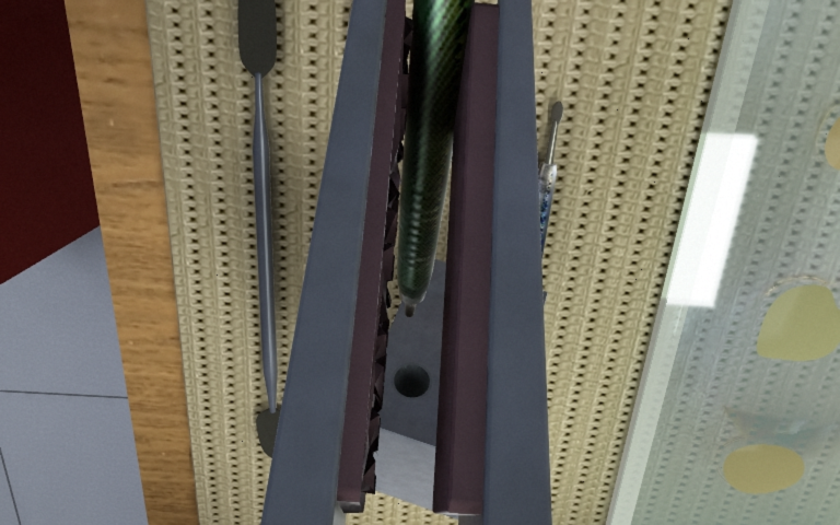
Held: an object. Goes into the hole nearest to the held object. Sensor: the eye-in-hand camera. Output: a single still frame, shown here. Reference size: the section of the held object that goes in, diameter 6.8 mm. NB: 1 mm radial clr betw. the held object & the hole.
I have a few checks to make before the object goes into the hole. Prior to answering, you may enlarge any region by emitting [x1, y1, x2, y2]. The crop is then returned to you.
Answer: [250, 190, 520, 460]
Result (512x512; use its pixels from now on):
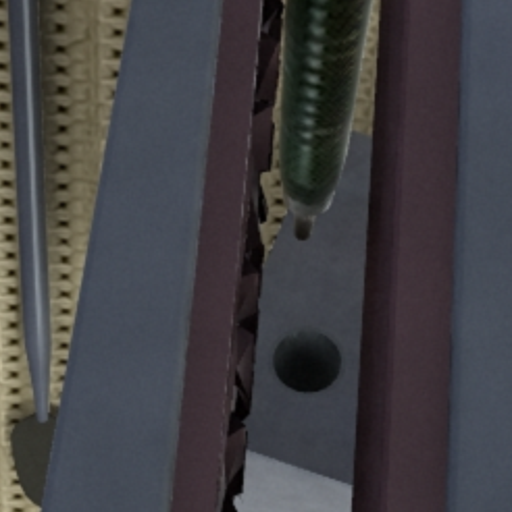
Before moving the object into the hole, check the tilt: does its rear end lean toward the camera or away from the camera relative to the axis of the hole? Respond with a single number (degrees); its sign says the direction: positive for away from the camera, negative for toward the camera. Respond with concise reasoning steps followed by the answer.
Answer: If it were straight, the object would be seen about 31° from end-on
It's seen about 30° from end-on
Its rear end leans 31 - 30 = 1° toward the camera, so its leading end points away from the camera
Answer: -1
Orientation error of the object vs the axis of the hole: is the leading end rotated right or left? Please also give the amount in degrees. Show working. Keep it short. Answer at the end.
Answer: Leading end at (302, 235)
30 mm back along its center line: (319, 59)
If it were straight, that would be at (313, 55)
The difference has a component of 6.7 px right
At about 11.73 px/mm, that's 6.7 / 11.73 = 0.6 mm
Its rear end leans asin(0.6 / 30) = 1° that way, so its leading end points left
Answer: left, 1°
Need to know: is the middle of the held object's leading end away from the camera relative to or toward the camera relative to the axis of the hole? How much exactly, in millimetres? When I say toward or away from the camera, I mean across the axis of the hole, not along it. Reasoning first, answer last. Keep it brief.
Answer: Leading end at (302, 235), hole at (307, 361)
Gap along the axis ≈ 34.0 mm
Pushed straight in, it lands at (293, 375)
Its miss has a component of 14.9 px toward the camera
Scale that way ≈ 7.29 px/mm
Offset = 14.9 / 7.29 = 2.0 mm
Answer: toward, 2.0 mm
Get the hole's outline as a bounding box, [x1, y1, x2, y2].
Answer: [272, 330, 341, 392]
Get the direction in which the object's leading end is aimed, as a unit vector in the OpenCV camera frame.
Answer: [-0.06, 0.57, 0.82]
